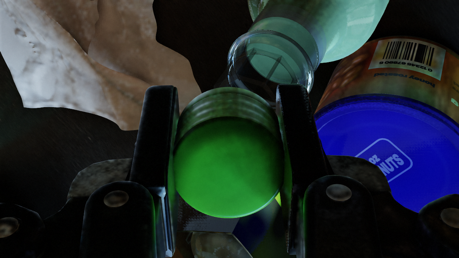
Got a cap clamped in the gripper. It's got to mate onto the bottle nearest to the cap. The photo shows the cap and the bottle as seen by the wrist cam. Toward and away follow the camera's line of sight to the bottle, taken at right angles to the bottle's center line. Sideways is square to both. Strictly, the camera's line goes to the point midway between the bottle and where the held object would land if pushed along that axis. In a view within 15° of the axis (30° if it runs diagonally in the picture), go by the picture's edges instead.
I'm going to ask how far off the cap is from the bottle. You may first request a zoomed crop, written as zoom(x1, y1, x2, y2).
zoom(120, 48, 330, 258)
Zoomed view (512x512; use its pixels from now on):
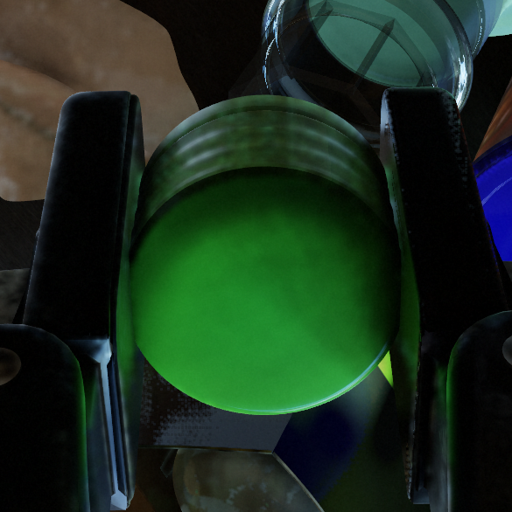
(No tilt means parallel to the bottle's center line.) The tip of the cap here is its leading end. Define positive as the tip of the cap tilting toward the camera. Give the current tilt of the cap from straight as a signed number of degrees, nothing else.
-24
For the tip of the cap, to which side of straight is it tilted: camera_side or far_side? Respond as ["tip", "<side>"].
["tip", "far_side"]
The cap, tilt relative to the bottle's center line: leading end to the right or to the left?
left
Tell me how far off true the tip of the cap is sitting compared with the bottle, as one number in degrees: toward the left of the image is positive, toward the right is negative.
13°
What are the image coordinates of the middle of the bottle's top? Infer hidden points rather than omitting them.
(309, 146)
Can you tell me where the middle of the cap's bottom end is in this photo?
(264, 213)
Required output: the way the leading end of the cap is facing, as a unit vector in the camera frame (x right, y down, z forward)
[0.00, -0.42, 0.91]
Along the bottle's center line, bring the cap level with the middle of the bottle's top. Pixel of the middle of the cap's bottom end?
(306, 145)
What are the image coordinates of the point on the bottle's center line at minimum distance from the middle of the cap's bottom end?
(267, 213)
